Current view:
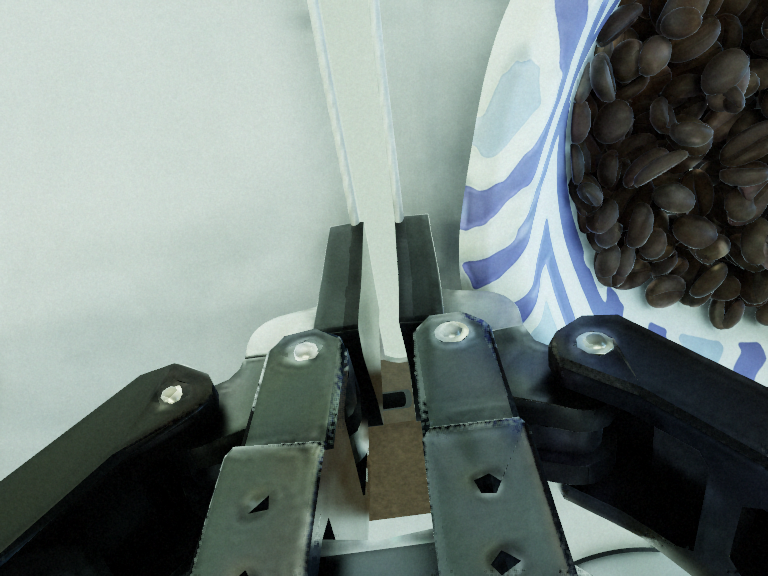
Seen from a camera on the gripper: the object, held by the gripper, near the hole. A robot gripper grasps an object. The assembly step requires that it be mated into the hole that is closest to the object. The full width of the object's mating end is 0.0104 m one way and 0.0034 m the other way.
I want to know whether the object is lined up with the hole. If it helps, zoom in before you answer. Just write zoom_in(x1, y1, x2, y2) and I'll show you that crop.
zoom_in(250, 220, 510, 480)
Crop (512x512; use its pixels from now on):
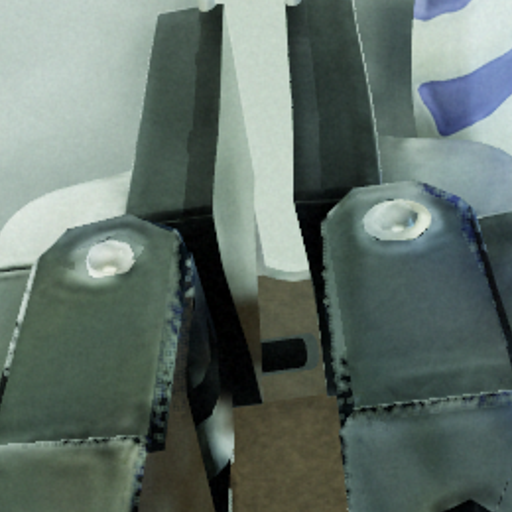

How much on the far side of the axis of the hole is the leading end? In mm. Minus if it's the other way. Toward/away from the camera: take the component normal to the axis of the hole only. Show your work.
Leading end at (294, 276), hole at (256, 358)
Gap along the axis ≈ 7.7 mm
Pushed straight in, it lands at (303, 325)
Its miss has a component of 23.2 px further from the camera
Scale that way ≈ 5.77 px/mm
Offset = 23.2 / 5.77 = 4.0 mm
Answer: 4.0

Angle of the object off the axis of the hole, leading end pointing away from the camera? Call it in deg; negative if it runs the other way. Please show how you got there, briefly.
If it were straight, the object would be seen about 50° from end-on
It's seen about 50° from end-on
Its rear end leans 50 - 50 = 0°
Answer: 0

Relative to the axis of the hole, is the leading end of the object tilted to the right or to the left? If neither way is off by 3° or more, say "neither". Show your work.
Leading end at (294, 276)
30 mm back along its center line: (259, 55)
If it were straight, that would be at (254, 55)
The difference has a component of 4.7 px to the right
At about 9.67 px/mm, that's 4.7 / 9.67 = 0.5 mm
Its rear end leans asin(0.5 / 30) = 1° that way, so its leading end points to the left
Answer: neither

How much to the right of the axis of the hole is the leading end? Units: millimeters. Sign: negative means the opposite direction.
6.3

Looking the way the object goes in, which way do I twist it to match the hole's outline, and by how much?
Counterclockwise, 11°

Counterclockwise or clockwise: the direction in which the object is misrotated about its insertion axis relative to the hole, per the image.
clockwise

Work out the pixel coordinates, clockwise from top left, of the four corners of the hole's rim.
(205, 350), (305, 336), (308, 366), (205, 380)

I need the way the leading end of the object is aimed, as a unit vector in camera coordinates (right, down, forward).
[0.13, 0.82, 0.55]
